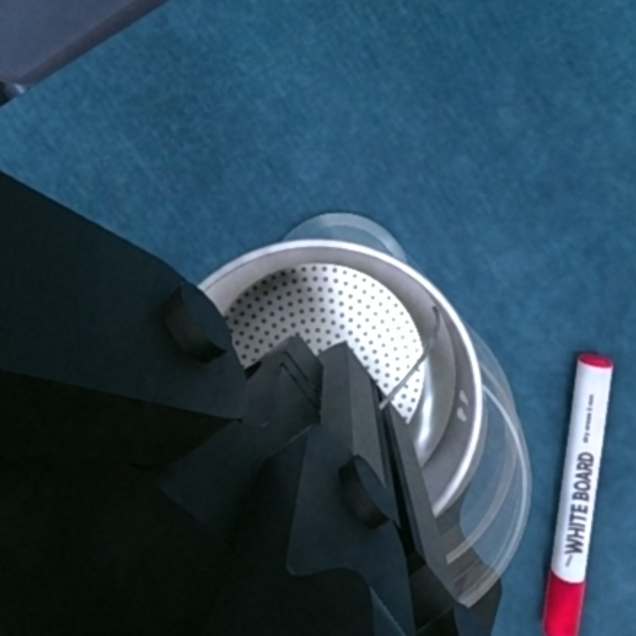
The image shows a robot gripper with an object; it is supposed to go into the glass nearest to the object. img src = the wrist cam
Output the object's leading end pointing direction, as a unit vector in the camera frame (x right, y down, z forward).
[-0.06, -0.06, 1.00]
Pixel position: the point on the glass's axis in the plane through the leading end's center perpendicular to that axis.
(388, 533)
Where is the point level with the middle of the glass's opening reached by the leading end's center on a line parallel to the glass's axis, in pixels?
(314, 346)
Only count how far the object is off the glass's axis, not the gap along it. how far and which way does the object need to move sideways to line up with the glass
8.4 mm right
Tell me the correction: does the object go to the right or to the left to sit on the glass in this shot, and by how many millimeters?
To the right, 8.4 millimeters
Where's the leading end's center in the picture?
(315, 370)
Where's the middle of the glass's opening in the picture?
(379, 492)
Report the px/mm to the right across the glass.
5.1
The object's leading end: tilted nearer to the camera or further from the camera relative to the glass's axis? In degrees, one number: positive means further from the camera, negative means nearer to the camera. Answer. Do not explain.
-1
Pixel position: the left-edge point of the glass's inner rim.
(238, 516)
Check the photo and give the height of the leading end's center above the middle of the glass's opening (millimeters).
13.0 mm
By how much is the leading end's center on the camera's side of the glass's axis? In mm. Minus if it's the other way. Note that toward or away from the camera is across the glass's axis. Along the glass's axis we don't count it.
31.0
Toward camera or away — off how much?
31.0 mm toward the camera.
